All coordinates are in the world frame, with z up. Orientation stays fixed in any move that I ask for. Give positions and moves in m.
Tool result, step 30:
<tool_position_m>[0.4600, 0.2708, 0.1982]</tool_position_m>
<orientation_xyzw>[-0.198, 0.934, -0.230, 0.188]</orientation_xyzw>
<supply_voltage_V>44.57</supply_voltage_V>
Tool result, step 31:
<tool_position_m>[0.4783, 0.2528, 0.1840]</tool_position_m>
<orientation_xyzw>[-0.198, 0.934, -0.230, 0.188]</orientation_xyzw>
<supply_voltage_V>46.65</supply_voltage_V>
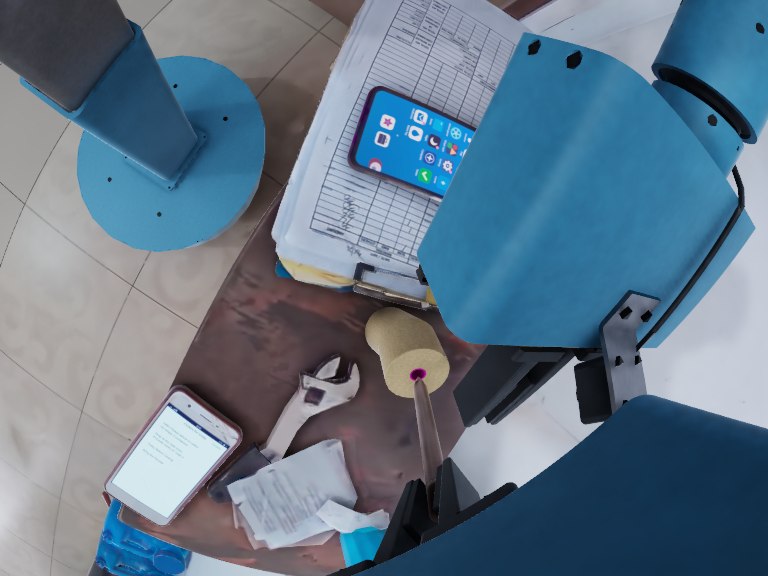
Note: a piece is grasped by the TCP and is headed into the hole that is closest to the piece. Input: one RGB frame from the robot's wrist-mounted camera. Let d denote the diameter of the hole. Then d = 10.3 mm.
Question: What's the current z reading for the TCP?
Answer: 0.1840 m

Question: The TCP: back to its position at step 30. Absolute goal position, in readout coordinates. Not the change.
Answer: [0.4600, 0.2708, 0.1982]
